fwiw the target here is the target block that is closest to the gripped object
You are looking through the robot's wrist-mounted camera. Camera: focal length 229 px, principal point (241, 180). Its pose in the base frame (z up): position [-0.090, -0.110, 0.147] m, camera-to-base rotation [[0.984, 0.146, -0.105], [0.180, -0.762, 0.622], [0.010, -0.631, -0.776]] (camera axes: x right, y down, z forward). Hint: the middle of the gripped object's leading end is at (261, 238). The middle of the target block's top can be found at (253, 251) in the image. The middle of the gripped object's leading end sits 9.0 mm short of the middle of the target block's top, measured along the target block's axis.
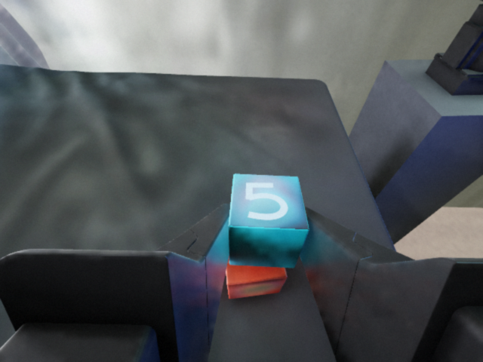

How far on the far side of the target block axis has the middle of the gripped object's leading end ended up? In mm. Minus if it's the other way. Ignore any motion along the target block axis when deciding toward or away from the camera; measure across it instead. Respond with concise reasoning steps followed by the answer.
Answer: Bottom at (261, 238), target block at (253, 251)
Gap along the axis ≈ 9.0 mm
Pushed straight on, it lands at (259, 246)
Its miss has a component of 6.6 px to the far side
Scale that way ≈ 1.81 px/mm
Offset = 6.6 / 1.81 = 3.6 mm
=> 3.6
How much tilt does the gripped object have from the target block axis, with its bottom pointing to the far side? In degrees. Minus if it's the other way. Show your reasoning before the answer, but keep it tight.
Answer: If it were straight, the gripped object would be seen about 26° from end-on
It's seen about 34° from end-on
Its tail end leans 34 - 26 = 8° to the far side, so its bottom points to the near side
=> -8
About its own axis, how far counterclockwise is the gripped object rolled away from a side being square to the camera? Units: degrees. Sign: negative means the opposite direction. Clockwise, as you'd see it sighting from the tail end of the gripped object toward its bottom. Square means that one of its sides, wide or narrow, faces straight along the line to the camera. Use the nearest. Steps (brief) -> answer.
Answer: Across its bottom, its midline runs from (231, 237) to (290, 240)
Square to the camera, that would run from (232, 233) to (291, 244)
So it's rolled about 9° counterclockwise
=> 9
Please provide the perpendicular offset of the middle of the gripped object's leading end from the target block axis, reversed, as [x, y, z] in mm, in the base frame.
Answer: [-3.1, -3.7, 0.0]
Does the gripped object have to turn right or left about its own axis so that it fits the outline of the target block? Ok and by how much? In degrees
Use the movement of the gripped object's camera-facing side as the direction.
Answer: right, 9 degrees
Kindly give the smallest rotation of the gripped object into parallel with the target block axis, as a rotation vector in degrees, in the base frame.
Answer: [8, 0, 0]
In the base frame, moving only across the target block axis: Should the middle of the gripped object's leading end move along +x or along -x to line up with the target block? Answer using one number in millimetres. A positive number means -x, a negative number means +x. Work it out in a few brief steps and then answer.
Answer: Move right ≈ -3.1 mm, along [1.00, -0.01, 0.00]
Move to the far side ≈ -3.7 mm, along [0.01, 1.00, 0.00]
x: -3.1 × 1.0 + -3.7 × 0.01 = -3.1 mm
=> 3.1
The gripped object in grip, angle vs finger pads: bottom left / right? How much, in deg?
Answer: 0 degrees
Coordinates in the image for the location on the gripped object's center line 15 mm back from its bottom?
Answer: (263, 220)
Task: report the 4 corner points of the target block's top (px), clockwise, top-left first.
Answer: (222, 228), (275, 223), (288, 277), (226, 285)
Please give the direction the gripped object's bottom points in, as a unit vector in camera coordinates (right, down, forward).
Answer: [-0.03, 0.73, 0.68]
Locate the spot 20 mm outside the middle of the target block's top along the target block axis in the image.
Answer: (255, 234)
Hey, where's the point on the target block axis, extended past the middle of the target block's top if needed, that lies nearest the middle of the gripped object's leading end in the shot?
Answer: (254, 244)
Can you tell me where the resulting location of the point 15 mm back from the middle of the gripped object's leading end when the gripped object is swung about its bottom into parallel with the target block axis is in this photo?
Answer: (263, 224)
